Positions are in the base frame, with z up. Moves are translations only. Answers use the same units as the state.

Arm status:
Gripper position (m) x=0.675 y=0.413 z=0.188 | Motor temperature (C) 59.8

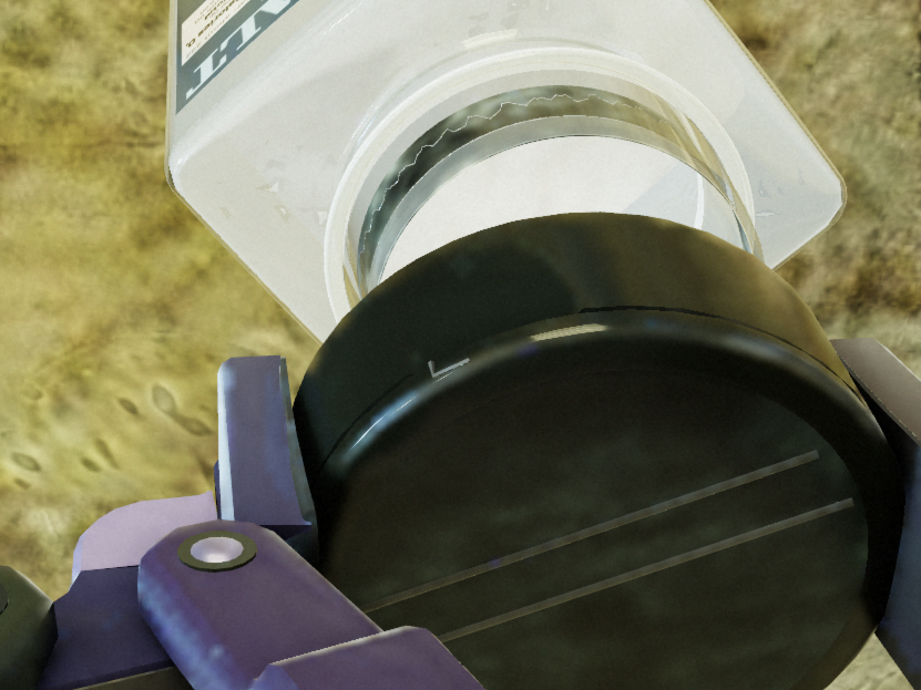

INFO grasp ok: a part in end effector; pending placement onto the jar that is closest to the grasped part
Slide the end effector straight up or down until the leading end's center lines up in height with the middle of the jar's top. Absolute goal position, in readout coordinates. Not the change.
x=0.675 y=0.413 z=0.153
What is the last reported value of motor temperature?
59.8 C
